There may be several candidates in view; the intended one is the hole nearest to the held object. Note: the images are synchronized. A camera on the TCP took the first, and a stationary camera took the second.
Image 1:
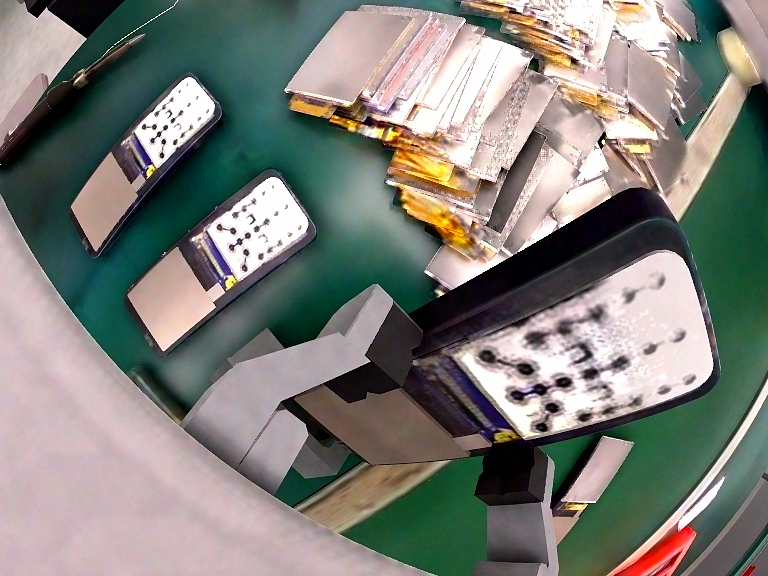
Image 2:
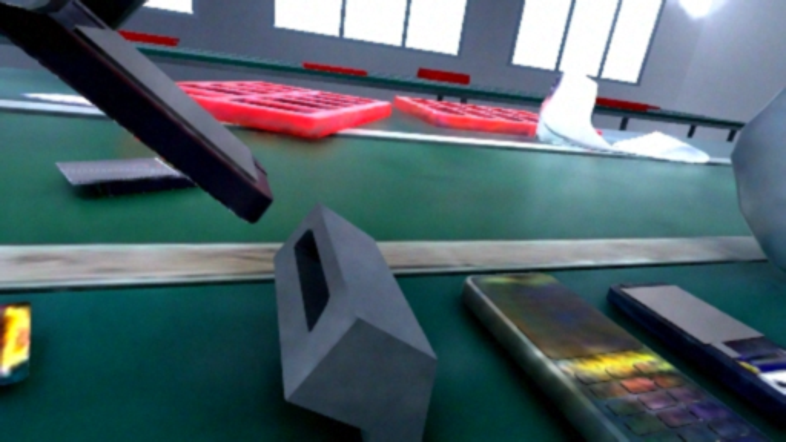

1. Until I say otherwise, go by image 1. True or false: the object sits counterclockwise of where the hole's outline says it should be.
True.
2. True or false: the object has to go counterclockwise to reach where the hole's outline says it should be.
False.
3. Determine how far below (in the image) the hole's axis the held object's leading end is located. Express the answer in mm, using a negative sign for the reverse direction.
+13
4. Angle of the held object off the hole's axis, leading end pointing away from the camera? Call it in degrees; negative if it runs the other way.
+7
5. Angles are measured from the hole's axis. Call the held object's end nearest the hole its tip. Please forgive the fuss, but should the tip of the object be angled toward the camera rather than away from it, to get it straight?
Yes
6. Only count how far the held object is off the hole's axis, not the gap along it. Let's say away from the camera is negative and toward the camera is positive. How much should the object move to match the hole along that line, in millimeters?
-7 mm
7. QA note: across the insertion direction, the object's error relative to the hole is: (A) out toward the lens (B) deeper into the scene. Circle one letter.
A
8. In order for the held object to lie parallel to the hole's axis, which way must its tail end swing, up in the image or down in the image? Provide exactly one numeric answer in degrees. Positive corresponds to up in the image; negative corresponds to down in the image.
+4
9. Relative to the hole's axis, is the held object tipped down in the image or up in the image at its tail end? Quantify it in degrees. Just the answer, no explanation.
down, 4 degrees
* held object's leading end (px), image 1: (328, 424)
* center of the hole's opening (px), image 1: (297, 406)
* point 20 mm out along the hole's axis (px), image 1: (320, 396)
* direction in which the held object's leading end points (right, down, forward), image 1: [-0.63, 0.42, 0.66]
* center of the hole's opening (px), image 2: (310, 271)
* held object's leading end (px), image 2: (260, 192)
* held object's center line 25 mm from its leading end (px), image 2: (193, 135)
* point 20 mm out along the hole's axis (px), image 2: (257, 241)
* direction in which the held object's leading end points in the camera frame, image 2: [0.62, 0.61, 0.49]
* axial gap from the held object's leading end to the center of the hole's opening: 26 mm
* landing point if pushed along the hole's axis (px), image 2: (327, 234)
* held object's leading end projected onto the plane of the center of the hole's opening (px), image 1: (296, 434)
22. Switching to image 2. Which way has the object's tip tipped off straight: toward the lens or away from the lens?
Away from the lens, by 3°.
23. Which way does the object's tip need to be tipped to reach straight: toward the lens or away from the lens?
Toward the lens, by 3°.
